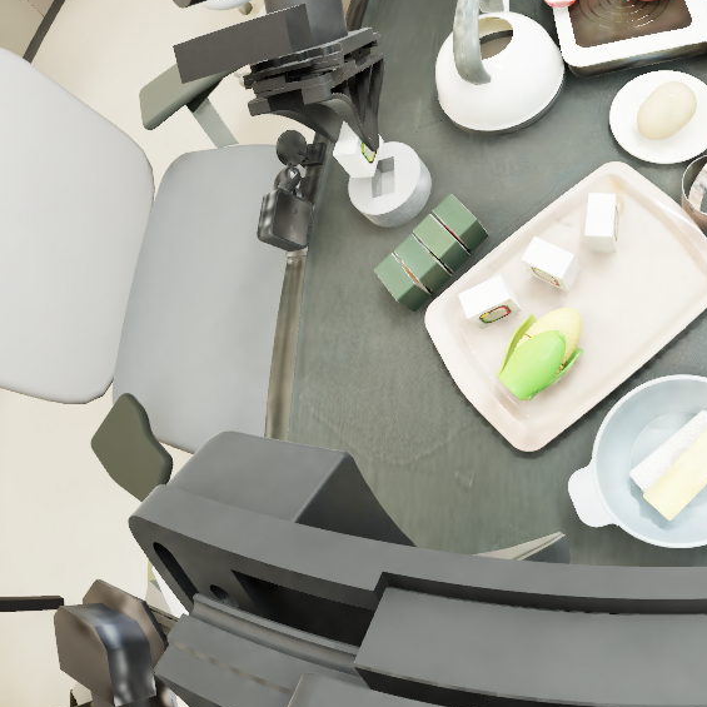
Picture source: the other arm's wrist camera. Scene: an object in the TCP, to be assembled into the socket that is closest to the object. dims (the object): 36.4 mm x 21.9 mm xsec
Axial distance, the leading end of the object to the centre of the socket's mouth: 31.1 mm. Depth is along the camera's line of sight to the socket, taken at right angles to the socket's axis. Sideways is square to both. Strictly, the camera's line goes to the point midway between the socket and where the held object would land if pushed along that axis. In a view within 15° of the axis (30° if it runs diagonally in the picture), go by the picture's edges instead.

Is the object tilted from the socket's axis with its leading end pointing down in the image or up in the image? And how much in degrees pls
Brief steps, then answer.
Leading end at [368, 159]
30 mm back along its center line: [352, 139]
If it were straight, that would be at [352, 141]
The difference has a component of 1.8 px up in the image
At about 1.22 px/mm, that's 1.8 / 1.22 = 1.5 mm
Its back end leans asin(1.5 / 30) = 3° that way, so its leading end points down in the image
Answer: Down, 3 degrees
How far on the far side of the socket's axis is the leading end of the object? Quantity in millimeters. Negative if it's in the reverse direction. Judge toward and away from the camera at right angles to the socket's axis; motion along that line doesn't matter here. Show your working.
Leading end at [368, 159], socket at [383, 176]
Gap along the axis ≈ 31.1 mm
Pushed straight in, it lands at [383, 176]
Its miss has a component of 0.4 px away from the camera
Scale that way ≈ 0.85 px/mm
Offset = 0.4 / 0.85 = 0.5 mm
Answer: 0.5
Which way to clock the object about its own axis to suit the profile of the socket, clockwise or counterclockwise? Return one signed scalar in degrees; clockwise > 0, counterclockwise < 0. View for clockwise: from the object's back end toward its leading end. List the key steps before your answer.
Across its leading end, its midline runs from [362, 177] to [373, 141]
Matched to the socket, that would run from [367, 177] to [368, 142]
So it's rolled about 14° clockwise
Answer: -14
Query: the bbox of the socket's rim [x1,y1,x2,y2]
[371, 155, 395, 198]
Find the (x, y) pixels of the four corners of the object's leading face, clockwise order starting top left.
[363, 142], [383, 141], [373, 177], [352, 178]
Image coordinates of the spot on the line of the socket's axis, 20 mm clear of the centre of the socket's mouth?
[373, 166]
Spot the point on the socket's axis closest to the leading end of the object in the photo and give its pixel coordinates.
[367, 160]
